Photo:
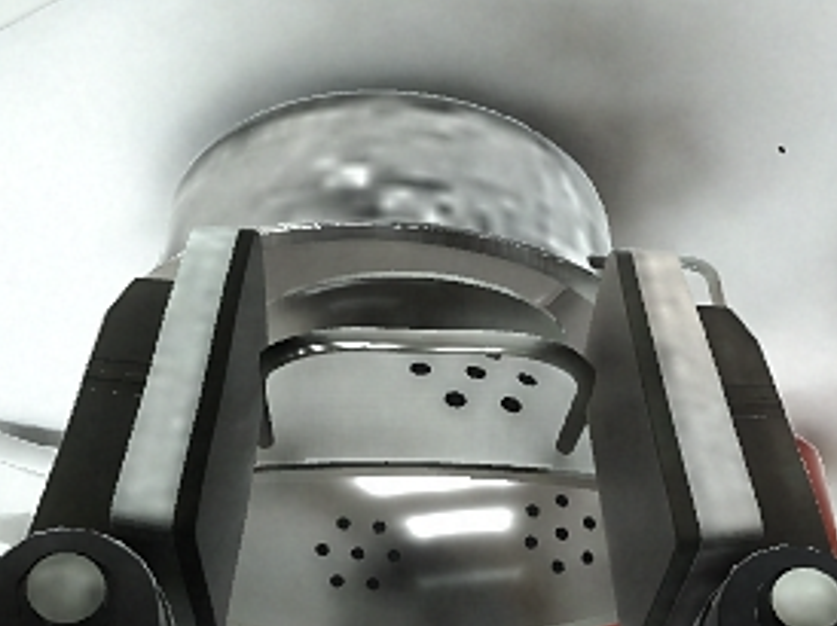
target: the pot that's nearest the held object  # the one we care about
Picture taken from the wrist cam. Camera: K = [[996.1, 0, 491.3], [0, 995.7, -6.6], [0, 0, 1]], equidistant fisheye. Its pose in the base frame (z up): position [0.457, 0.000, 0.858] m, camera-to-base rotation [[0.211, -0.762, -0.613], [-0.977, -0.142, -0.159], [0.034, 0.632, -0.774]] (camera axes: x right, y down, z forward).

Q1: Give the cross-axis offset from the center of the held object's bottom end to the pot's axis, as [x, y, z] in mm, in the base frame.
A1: [-16.8, 1.6, 0.0]

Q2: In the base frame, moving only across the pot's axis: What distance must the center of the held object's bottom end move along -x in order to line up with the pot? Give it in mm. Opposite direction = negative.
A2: +16.8

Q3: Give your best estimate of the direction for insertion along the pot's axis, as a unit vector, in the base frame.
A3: [0.00, 0.00, -1.00]

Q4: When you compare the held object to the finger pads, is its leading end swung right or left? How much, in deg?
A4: Left, 1.4°

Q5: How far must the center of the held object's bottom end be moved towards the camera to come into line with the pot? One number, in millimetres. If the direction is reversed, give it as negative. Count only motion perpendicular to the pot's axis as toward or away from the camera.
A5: -16.5

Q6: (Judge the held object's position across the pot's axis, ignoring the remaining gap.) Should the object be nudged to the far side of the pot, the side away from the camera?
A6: Yes

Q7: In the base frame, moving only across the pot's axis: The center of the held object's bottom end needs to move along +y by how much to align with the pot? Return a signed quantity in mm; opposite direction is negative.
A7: +1.6

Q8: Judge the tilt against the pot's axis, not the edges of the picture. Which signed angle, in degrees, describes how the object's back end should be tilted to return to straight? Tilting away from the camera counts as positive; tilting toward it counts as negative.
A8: -1.5°

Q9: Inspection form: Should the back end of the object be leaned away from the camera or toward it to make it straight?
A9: The back end should be leaned 1.5° toward the camera.

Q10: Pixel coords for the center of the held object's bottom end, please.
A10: (403, 360)

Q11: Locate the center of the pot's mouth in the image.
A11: (382, 385)

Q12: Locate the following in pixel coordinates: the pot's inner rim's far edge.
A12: (382, 478)

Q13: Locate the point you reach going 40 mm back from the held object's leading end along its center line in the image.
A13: (405, 584)

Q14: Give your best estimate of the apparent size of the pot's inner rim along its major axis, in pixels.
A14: 487 px

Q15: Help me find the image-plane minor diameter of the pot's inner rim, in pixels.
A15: 234 px

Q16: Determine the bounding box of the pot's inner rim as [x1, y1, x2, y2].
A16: [140, 244, 626, 478]

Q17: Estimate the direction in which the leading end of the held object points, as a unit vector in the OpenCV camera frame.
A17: [-0.05, -0.65, 0.76]

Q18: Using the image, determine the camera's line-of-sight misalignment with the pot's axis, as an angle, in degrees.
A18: 61.8°

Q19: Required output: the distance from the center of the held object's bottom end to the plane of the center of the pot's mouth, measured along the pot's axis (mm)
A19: 3.7 mm

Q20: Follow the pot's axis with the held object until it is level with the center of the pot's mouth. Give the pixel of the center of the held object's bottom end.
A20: (404, 342)

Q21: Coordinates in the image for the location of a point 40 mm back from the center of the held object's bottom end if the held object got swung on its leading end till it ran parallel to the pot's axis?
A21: (400, 582)
